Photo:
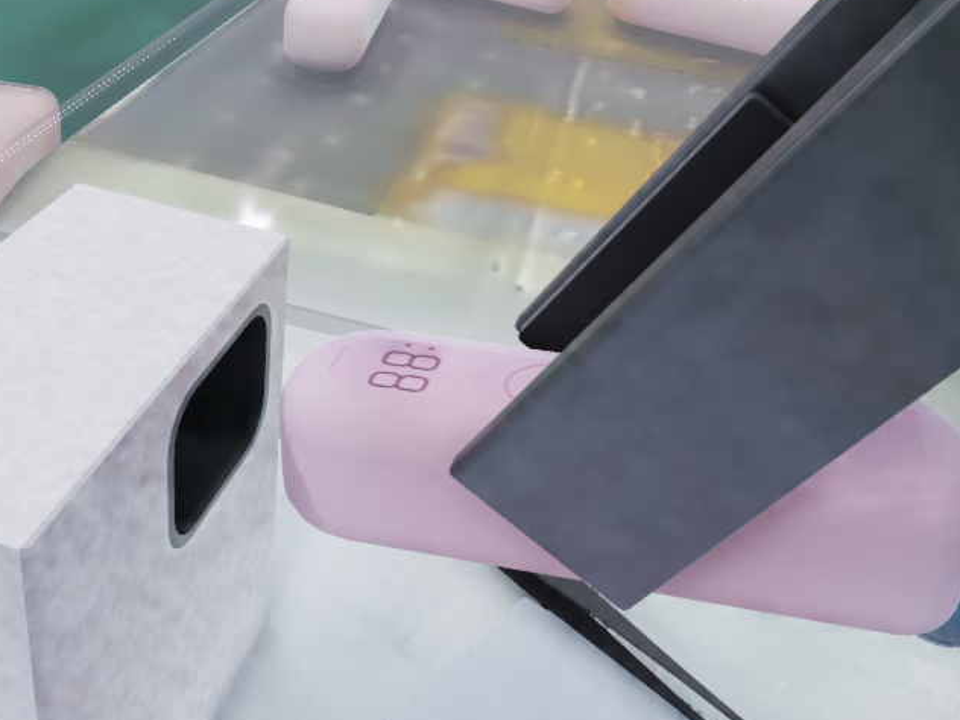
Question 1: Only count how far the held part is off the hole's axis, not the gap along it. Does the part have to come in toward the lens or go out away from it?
in
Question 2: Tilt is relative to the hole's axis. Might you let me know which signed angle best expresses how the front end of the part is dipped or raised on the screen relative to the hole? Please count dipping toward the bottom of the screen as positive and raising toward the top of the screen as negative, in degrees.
+6°
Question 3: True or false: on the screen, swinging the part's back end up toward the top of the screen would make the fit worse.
True
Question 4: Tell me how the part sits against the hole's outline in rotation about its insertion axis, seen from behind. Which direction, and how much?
Clockwise, 5 degrees
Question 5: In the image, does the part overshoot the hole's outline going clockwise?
Yes.
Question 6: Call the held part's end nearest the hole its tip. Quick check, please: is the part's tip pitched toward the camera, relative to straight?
No
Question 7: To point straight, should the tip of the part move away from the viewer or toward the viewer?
toward
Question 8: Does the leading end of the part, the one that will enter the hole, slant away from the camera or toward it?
away
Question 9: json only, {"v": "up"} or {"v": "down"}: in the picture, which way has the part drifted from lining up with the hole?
{"v": "up"}
